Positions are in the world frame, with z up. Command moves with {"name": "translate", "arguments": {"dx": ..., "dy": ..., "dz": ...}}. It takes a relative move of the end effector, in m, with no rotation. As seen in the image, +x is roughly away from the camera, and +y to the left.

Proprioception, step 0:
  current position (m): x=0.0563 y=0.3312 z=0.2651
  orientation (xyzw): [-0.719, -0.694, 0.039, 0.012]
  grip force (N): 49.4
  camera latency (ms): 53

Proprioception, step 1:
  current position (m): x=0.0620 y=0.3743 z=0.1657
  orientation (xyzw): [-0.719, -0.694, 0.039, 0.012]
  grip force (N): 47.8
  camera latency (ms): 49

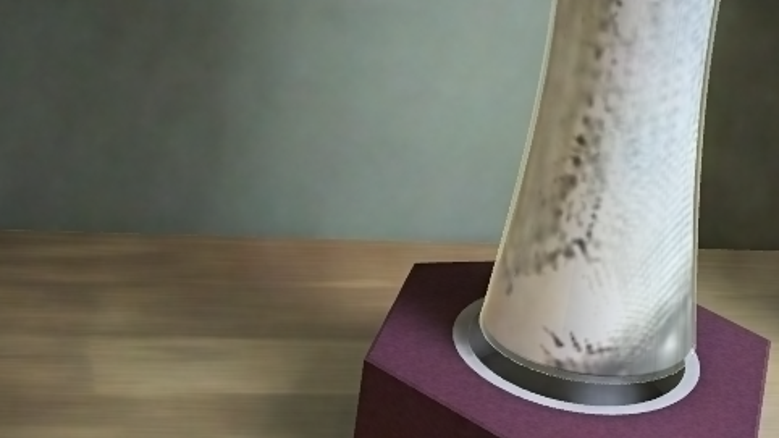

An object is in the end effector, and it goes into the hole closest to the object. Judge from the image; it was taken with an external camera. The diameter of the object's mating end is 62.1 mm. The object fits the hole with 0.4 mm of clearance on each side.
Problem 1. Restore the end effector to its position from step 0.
{"name": "translate", "arguments": {"dx": -0.0057, "dy": -0.0431, "dz": 0.0994}}

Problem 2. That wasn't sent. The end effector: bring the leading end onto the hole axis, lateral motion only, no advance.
{"name": "translate", "arguments": {"dx": -0.0011, "dy": 0.0023, "dz": 0.0000}}
